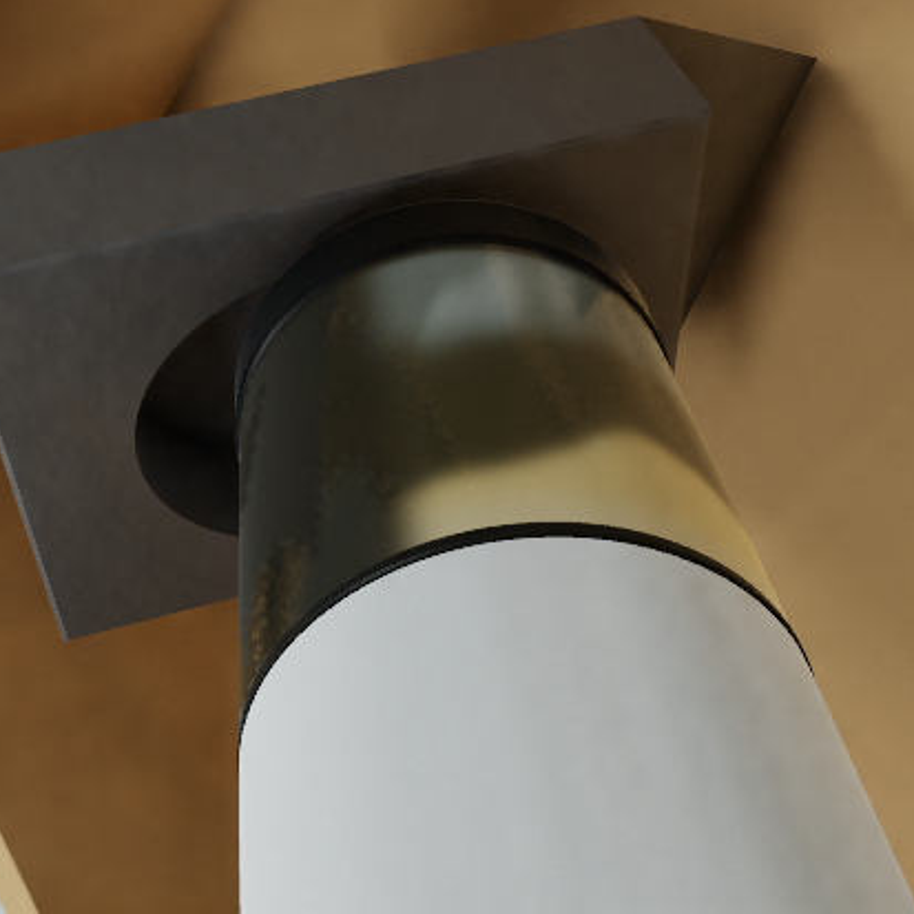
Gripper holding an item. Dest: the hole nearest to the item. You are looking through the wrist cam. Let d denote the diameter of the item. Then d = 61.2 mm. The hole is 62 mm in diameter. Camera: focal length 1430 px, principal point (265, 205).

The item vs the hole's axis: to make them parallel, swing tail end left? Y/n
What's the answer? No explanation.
No

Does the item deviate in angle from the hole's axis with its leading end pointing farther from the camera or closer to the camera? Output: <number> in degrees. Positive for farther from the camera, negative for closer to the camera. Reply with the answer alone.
+16

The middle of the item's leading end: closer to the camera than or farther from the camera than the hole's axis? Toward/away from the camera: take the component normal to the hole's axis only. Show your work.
Leading end at (445, 382), hole at (331, 411)
Gap along the axis ≈ 10.9 mm
Pushed straight in, it lands at (421, 331)
Its miss has a component of 41.2 px closer to the camera
Scale that way ≈ 4.28 px/mm
Offset = 41.2 / 4.28 = 9.6 mm
=> Closer

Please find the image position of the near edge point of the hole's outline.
(273, 281)

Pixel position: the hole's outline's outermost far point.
(379, 519)

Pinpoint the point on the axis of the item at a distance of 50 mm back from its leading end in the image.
(499, 630)

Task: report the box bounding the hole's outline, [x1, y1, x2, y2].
[135, 260, 519, 538]

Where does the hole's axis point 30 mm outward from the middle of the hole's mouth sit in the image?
(387, 567)

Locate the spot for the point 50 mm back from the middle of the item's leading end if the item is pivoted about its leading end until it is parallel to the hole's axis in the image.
(579, 682)

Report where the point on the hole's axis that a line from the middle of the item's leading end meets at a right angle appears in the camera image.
(350, 464)
